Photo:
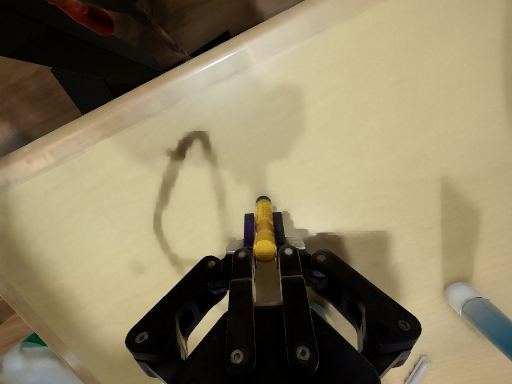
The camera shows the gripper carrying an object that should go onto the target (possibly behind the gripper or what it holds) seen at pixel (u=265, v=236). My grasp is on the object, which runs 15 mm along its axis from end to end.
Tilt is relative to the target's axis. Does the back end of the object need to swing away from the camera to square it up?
Yes
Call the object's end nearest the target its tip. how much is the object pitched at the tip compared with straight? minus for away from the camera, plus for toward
-9°
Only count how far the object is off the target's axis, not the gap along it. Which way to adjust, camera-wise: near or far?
Near.
